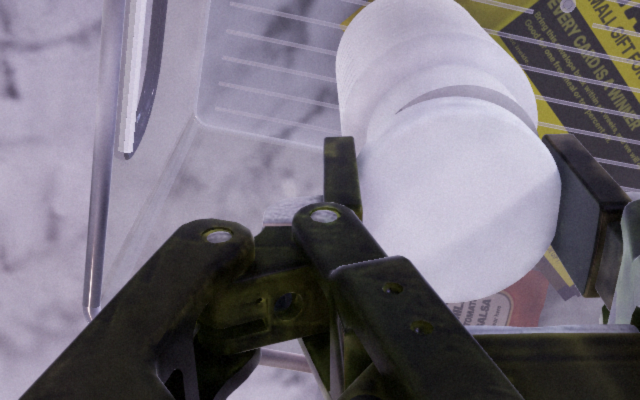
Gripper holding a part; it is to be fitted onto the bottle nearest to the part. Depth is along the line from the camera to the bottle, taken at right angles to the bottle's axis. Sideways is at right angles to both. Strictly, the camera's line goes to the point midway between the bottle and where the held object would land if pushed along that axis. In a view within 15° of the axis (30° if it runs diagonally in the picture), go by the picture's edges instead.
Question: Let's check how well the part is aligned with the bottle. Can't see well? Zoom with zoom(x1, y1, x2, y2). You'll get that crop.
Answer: zoom(300, 30, 630, 360)
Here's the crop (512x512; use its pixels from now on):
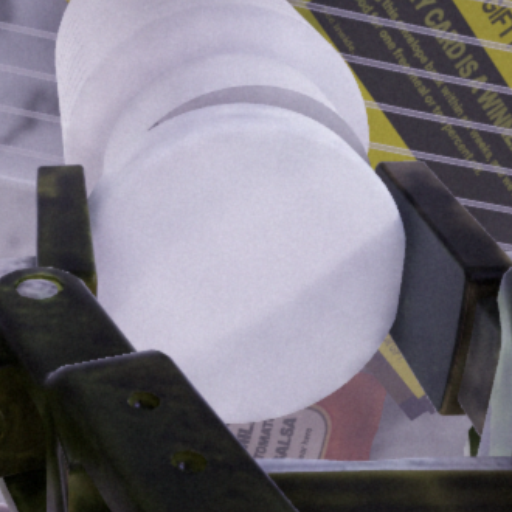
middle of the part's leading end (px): (229, 253)
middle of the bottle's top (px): (242, 212)
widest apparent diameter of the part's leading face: 315 px
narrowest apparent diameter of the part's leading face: 281 px
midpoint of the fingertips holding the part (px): (221, 217)
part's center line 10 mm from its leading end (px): (241, 280)
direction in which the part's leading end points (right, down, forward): [-0.01, -0.39, 0.92]
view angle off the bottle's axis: 26°

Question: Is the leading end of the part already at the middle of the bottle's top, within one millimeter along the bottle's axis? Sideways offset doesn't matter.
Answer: no
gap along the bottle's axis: 6.4 mm
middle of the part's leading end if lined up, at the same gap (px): (250, 229)

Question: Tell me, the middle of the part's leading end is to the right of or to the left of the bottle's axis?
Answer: left

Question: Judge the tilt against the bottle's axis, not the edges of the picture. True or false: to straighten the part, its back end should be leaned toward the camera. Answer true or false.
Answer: false

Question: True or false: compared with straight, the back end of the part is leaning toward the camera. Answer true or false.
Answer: true

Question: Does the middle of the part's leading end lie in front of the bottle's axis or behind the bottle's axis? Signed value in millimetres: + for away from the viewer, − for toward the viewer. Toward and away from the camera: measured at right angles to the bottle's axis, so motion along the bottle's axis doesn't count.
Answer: 2.3

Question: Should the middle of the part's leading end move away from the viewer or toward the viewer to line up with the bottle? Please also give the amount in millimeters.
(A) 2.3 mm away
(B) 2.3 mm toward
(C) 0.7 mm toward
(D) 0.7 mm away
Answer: B
